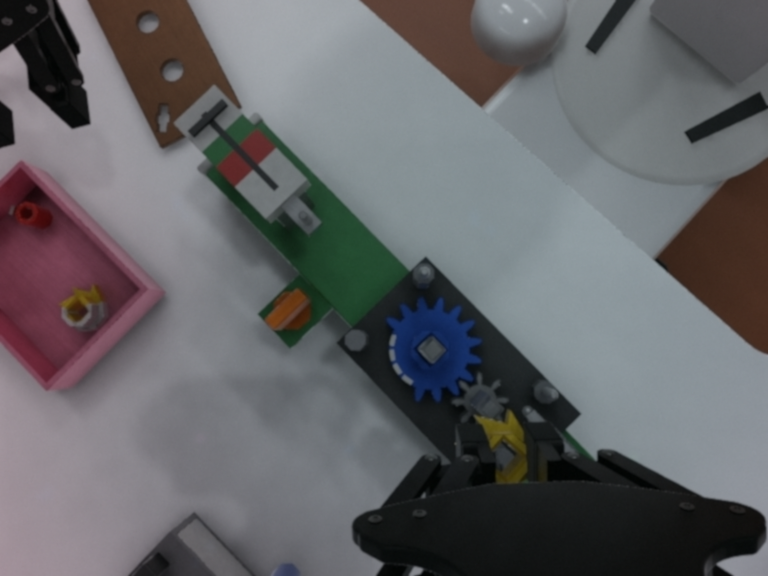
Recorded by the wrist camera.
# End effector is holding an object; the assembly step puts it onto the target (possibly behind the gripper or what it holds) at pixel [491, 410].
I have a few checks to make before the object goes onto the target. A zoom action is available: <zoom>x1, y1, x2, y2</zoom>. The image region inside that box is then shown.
<zoom>390, 370, 560, 540</zoom>
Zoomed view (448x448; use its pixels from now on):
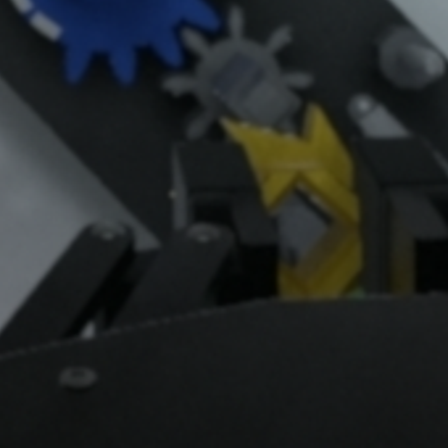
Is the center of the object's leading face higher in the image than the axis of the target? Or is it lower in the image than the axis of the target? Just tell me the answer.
Lower
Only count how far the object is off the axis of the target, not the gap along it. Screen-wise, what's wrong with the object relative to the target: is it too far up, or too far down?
It's too far down on the screen.
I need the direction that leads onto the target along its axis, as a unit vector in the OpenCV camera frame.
[0.04, 0.09, 1.00]
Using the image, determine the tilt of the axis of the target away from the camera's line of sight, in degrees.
10°
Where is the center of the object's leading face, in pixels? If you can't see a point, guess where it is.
(287,220)
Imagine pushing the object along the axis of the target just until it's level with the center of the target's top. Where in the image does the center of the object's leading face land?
(259,187)
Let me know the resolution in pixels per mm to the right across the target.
6.7
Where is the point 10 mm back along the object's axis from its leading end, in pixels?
(299,230)
